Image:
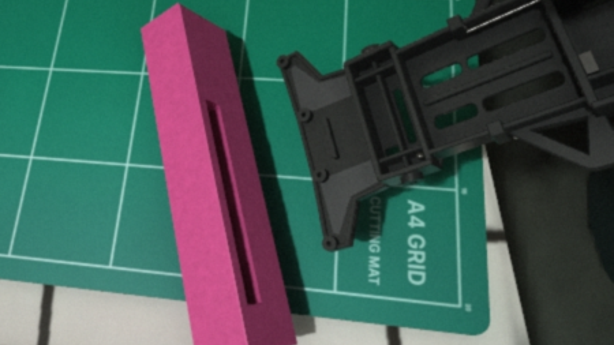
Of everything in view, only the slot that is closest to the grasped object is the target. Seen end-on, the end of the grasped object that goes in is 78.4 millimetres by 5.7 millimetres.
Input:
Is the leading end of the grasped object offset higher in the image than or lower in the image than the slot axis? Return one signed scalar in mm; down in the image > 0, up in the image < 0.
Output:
-6
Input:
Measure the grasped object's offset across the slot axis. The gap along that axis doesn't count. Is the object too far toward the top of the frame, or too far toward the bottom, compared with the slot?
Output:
Too far toward the top
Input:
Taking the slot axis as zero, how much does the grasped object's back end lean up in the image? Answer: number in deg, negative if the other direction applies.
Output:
-1
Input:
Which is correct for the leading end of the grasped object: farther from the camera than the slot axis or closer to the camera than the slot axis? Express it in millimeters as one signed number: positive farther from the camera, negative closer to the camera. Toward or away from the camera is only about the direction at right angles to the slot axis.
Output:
14
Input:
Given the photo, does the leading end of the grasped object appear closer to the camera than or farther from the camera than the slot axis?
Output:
farther
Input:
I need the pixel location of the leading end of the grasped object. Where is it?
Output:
[301, 150]
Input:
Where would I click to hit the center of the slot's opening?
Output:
[232, 196]
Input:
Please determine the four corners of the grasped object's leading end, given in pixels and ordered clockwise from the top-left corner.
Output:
[275, 59], [282, 63], [330, 252], [323, 251]
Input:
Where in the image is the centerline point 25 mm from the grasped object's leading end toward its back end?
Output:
[363, 126]
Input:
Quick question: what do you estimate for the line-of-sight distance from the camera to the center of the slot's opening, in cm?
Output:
21.9 cm
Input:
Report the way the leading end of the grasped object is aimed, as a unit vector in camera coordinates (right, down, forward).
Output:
[-0.75, 0.34, 0.57]
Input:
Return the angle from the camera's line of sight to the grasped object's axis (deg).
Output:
67
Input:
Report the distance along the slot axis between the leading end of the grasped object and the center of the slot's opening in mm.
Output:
27 mm
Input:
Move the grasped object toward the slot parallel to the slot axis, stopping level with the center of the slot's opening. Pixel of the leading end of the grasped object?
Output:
[242, 175]
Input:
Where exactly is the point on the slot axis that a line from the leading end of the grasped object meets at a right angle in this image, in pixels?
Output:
[293, 171]
